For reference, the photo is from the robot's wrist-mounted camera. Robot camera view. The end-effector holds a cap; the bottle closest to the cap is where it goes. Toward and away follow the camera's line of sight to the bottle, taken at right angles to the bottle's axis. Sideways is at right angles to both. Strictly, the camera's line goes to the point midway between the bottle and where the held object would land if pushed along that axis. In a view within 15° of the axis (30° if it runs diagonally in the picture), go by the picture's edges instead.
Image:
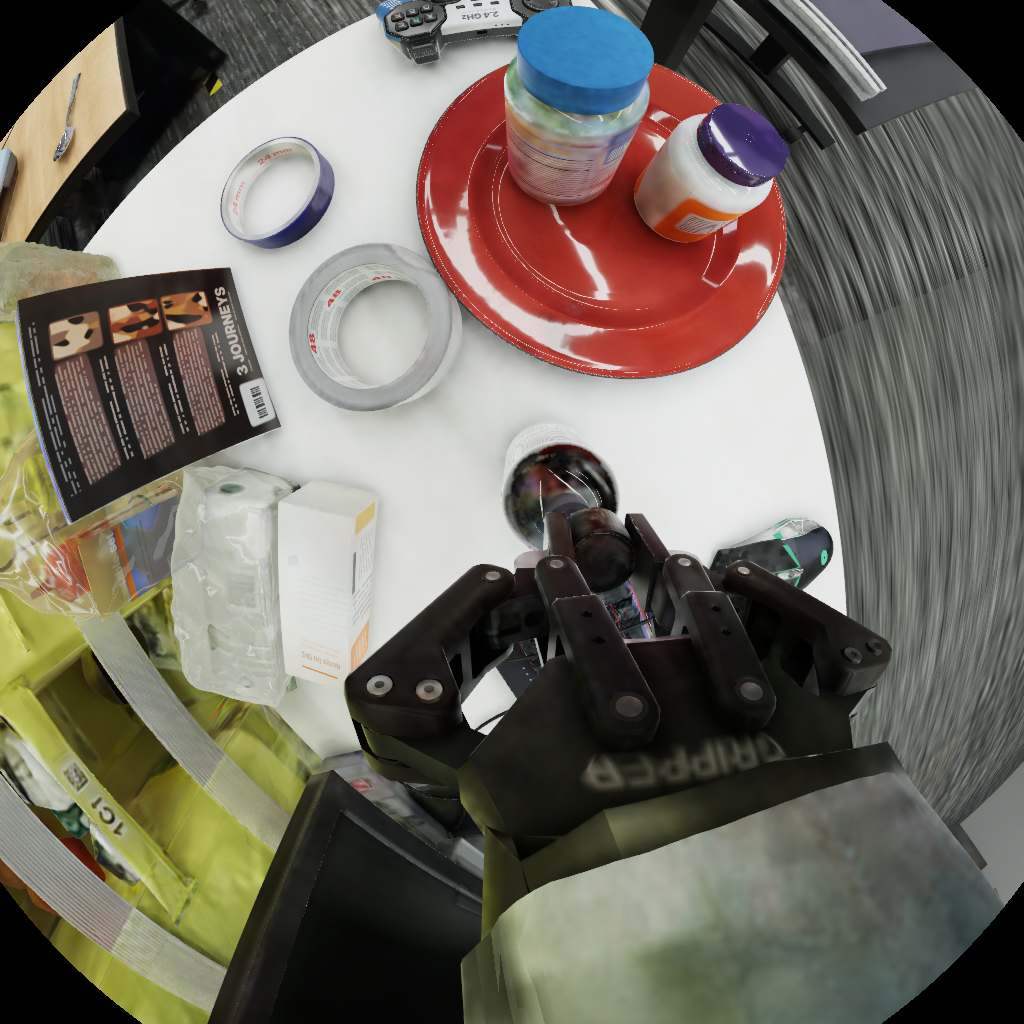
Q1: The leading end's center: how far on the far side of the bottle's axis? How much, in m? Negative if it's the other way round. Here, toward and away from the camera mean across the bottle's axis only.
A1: 0.0037
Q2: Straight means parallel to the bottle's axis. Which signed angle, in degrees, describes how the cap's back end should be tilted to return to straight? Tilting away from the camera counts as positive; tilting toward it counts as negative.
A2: -6°
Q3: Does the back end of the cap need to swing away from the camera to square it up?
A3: No
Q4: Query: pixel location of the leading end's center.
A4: [591, 537]
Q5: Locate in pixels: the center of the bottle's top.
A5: [572, 528]
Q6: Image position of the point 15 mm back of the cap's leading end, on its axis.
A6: [598, 557]
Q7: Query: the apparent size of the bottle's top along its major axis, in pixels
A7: 54
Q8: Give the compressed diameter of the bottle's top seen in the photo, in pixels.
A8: 50
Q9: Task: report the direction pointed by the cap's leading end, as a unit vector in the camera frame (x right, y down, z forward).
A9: [-0.01, -0.41, 0.91]
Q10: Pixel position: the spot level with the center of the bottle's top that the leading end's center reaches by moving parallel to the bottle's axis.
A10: [588, 530]
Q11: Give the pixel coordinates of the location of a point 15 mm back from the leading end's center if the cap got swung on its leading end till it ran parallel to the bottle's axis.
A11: [598, 553]
